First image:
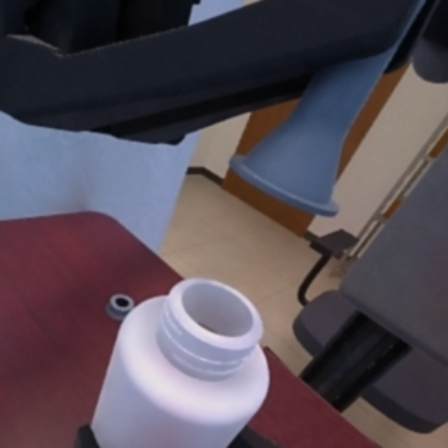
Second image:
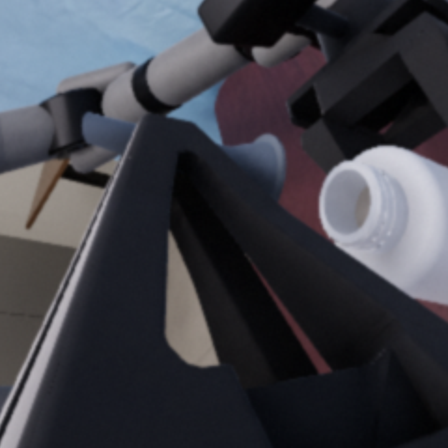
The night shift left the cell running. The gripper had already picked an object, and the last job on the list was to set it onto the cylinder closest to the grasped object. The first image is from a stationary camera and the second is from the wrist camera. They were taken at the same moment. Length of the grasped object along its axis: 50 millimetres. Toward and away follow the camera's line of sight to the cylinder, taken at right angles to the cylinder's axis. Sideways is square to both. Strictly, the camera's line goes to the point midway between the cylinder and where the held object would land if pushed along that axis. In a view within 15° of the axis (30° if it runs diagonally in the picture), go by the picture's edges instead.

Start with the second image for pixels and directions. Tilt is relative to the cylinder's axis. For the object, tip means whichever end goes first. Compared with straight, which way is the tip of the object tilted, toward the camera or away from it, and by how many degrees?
Toward the camera, 4°

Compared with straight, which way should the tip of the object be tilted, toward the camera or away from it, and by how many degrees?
Away from the camera, 4°

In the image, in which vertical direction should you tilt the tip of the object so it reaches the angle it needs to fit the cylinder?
Down

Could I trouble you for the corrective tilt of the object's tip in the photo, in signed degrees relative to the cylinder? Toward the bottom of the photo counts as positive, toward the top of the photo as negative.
+2°
